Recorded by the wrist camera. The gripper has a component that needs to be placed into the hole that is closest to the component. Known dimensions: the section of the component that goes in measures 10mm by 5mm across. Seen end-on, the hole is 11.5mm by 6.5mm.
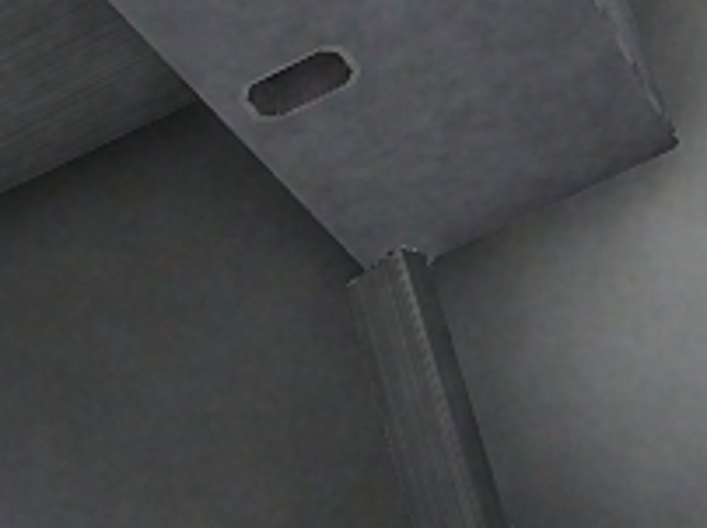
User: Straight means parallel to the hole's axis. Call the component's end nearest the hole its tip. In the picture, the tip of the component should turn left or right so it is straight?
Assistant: right
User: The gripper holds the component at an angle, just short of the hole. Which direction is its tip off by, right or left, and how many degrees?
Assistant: Left, 2 degrees
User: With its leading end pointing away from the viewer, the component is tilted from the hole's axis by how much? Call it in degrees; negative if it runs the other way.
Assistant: -7
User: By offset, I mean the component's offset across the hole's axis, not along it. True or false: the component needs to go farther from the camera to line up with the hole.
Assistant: False
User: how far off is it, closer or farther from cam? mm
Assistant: farther, 3 mm
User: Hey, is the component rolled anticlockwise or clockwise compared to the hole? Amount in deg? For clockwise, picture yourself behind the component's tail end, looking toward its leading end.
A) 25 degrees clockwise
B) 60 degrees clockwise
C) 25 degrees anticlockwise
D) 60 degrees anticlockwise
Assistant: C
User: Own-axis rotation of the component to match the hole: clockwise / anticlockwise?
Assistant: Clockwise
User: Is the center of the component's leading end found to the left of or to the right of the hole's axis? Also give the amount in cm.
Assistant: 0.4 cm right
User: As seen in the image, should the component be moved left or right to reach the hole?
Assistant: Left
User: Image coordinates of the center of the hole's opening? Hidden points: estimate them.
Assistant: [299, 84]
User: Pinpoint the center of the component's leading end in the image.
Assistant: [382, 266]
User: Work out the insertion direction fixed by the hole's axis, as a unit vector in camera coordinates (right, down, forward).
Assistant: [-0.23, -0.88, 0.42]
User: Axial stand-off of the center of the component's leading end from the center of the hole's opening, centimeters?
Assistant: 2.4 cm
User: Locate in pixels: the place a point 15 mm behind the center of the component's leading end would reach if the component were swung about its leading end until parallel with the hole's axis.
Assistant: [414, 385]
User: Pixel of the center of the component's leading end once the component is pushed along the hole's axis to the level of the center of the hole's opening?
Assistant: [336, 91]
